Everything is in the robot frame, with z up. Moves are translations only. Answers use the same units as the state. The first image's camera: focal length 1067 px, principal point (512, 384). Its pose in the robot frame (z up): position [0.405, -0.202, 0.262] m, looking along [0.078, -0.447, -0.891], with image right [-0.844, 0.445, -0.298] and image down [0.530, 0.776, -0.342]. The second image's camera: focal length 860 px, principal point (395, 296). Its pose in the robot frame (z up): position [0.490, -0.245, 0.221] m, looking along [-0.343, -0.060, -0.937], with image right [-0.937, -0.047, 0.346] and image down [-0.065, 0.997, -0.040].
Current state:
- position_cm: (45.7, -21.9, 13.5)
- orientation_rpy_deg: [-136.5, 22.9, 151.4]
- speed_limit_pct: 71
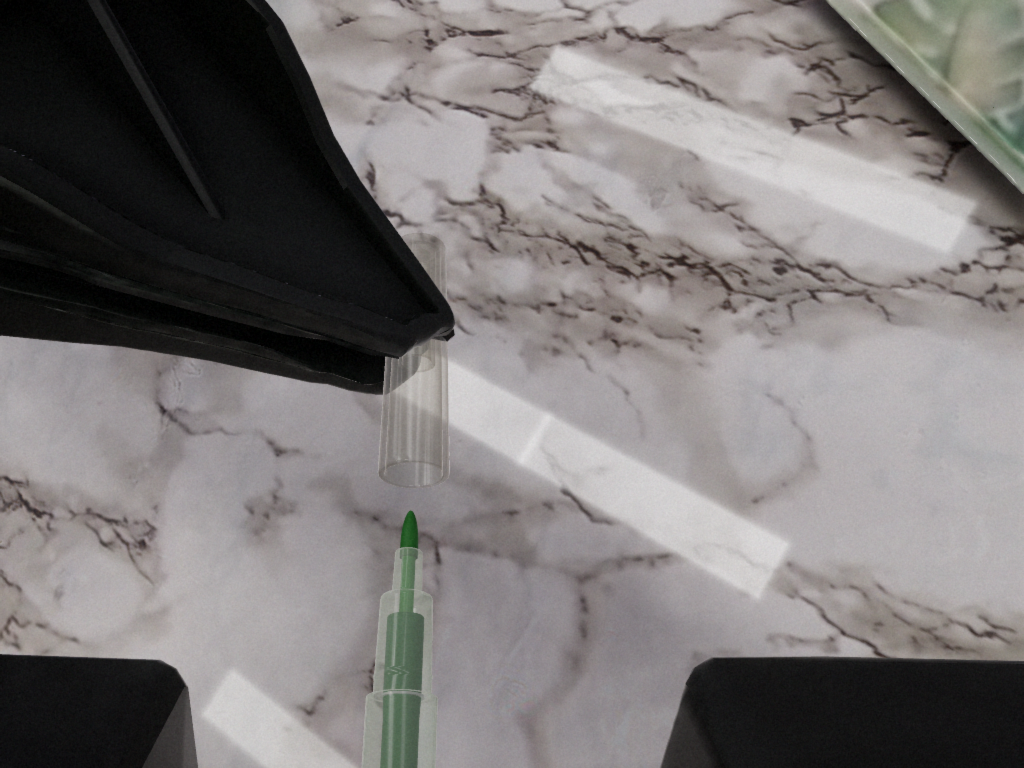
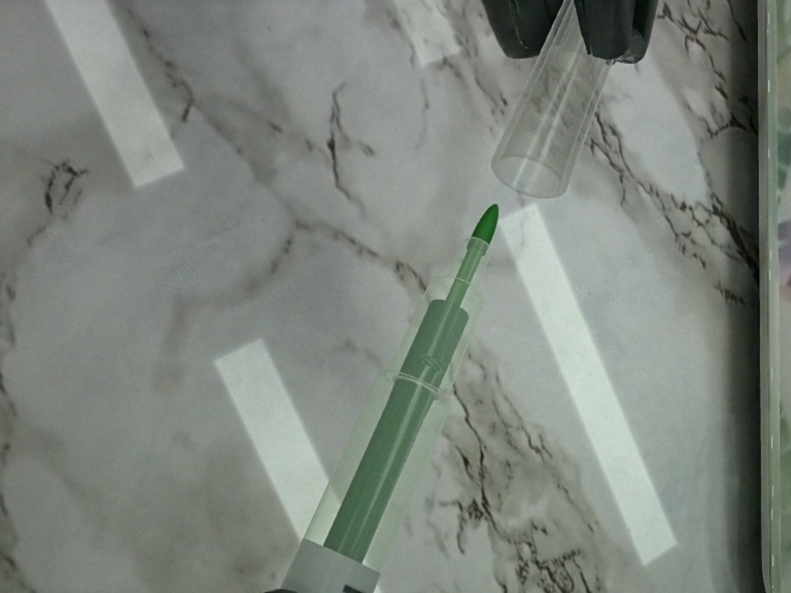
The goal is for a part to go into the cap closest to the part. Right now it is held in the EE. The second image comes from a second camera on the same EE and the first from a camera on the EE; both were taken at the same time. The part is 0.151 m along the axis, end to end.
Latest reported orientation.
[-136.5, 22.9, 151.4]
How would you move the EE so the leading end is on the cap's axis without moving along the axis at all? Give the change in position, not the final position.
(-0.2, 0.0, 0.3)
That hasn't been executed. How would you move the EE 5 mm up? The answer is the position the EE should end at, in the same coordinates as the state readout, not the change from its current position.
(45.7, -21.9, 14.0)
